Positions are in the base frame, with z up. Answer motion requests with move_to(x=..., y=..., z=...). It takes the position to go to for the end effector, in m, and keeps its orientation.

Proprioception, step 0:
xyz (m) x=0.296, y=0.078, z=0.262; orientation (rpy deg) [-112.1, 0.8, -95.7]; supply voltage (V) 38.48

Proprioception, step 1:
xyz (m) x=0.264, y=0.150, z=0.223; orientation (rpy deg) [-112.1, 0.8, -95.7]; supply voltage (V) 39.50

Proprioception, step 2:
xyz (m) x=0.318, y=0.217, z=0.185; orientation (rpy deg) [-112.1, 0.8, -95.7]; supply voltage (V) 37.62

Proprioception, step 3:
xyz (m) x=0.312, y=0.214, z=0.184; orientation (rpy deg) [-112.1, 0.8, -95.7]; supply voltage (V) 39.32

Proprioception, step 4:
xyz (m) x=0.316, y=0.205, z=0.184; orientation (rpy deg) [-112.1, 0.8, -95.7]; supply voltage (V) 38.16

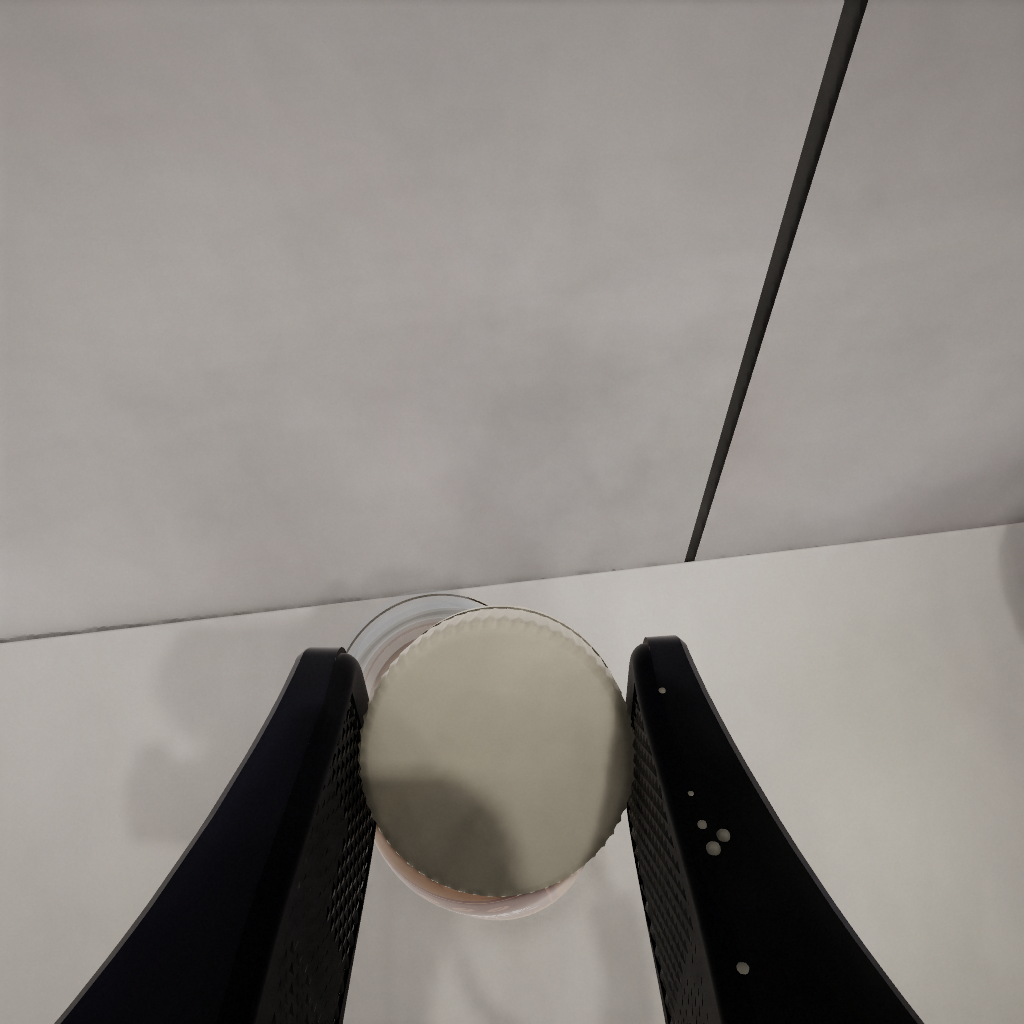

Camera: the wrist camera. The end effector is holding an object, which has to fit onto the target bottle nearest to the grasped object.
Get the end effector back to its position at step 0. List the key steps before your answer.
Now at x=0.316, y=0.205, z=0.184
Move by x=-0.020, y=-0.127, z=0.078
x: 0.316 - 0.020 = 0.296
y: 0.205 - 0.127 = 0.078
z: 0.184 + 0.078 = 0.262
Final answer: move_to(x=0.296, y=0.078, z=0.262)
